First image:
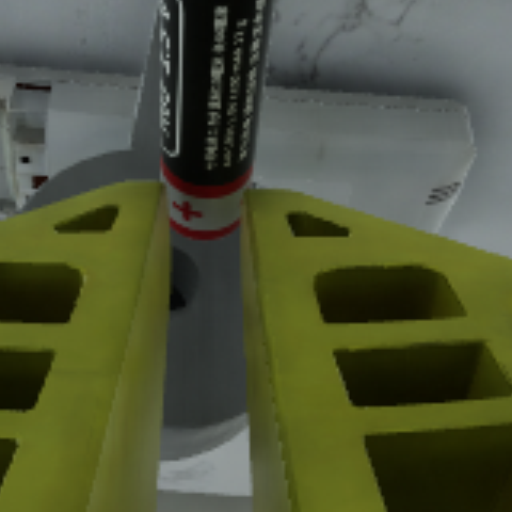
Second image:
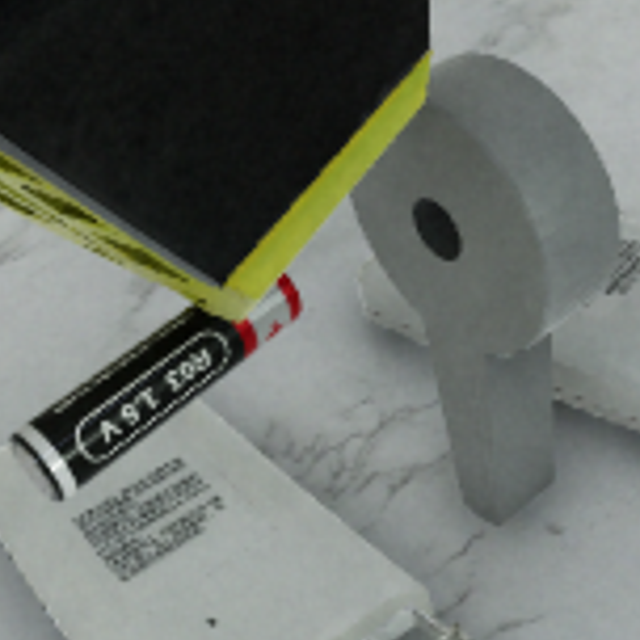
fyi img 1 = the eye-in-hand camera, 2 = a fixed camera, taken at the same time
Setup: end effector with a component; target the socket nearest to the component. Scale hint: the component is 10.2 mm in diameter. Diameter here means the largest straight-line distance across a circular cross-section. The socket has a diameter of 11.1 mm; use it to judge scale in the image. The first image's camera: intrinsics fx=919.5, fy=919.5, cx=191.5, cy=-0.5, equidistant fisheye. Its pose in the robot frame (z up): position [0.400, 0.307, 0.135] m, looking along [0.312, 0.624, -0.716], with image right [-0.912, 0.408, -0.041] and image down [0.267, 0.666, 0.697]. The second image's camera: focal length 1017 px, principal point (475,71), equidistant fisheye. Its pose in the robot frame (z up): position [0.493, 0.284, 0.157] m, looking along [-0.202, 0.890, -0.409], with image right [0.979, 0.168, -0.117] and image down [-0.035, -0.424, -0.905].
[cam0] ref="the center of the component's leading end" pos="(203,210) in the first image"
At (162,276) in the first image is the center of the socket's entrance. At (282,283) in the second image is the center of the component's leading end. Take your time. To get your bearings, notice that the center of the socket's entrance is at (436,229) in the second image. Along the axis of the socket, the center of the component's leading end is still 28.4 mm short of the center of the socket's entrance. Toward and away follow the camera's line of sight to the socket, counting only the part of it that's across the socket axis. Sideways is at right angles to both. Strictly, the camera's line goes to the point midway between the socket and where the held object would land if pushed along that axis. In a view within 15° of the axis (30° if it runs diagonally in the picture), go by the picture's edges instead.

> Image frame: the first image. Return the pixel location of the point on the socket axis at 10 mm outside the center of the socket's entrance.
(175,243)
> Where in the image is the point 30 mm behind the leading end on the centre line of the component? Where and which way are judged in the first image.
(215,32)
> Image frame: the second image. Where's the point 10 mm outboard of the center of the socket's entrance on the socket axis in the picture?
(388,259)
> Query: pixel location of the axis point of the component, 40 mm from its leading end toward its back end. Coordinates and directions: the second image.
(61,450)
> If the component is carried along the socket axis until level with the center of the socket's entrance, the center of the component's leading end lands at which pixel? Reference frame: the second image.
(431,197)
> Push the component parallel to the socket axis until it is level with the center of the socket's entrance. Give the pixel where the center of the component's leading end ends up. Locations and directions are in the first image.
(161,313)
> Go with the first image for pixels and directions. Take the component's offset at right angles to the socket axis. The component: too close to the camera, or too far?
Too close
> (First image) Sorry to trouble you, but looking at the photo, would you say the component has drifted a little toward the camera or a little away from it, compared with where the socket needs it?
toward
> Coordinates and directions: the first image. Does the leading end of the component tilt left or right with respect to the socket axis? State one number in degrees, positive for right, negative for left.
+10
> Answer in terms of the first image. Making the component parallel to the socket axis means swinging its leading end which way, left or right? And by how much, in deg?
left, 10 deg
